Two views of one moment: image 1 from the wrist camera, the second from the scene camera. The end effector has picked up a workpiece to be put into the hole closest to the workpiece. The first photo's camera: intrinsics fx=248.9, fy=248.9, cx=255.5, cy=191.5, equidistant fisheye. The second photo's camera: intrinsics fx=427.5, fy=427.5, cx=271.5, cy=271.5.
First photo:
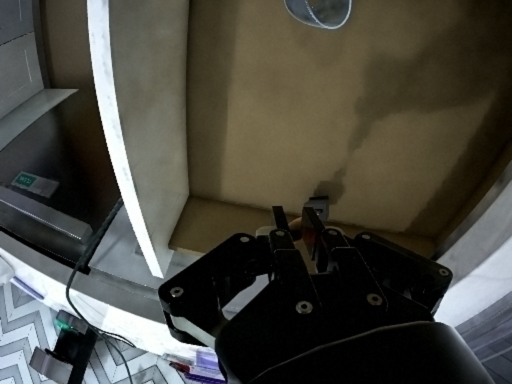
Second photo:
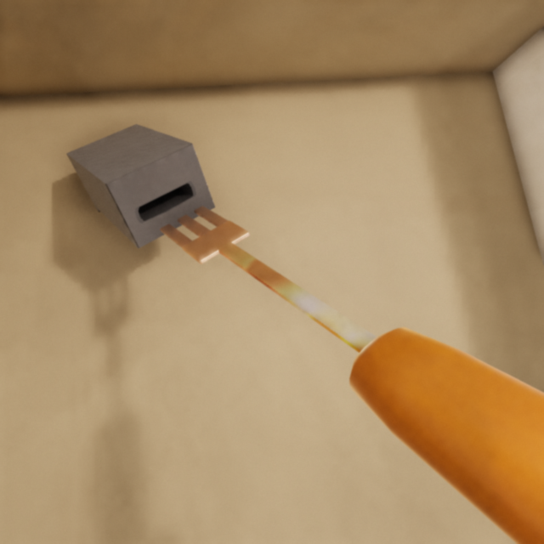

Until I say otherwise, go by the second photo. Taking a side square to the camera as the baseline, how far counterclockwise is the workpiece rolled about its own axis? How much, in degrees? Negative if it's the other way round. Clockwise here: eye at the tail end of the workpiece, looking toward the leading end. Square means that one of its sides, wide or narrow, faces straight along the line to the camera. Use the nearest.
-32
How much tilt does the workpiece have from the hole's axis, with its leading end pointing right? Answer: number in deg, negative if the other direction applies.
-1
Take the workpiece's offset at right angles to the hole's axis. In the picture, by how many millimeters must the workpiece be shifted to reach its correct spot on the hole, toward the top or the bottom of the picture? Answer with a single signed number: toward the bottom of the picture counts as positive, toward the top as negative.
-2 mm
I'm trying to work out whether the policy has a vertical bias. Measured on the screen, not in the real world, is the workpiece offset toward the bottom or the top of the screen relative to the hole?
Bottom
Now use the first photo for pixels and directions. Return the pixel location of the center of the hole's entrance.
[315, 211]
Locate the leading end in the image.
[314, 211]
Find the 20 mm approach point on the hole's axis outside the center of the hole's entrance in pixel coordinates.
[313, 213]
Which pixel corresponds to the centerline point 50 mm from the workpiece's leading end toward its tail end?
[308, 218]
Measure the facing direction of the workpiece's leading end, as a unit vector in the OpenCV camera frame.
[0.36, -0.06, 0.93]
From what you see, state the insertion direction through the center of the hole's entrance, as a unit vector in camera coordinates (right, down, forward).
[0.35, -0.06, 0.94]
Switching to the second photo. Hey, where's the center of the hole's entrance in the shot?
[166, 202]
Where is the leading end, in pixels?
[181, 218]
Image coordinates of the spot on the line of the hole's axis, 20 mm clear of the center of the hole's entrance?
[192, 219]
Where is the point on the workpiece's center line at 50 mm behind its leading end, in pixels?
[278, 279]
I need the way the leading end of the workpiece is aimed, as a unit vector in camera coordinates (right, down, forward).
[-0.58, -0.36, 0.73]
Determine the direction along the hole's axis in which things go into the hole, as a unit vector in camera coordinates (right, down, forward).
[-0.57, -0.37, 0.74]
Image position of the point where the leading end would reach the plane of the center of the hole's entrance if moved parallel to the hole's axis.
[165, 207]
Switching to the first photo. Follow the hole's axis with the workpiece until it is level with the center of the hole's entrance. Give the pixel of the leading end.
[316, 210]
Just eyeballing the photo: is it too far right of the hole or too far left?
It's too far right.
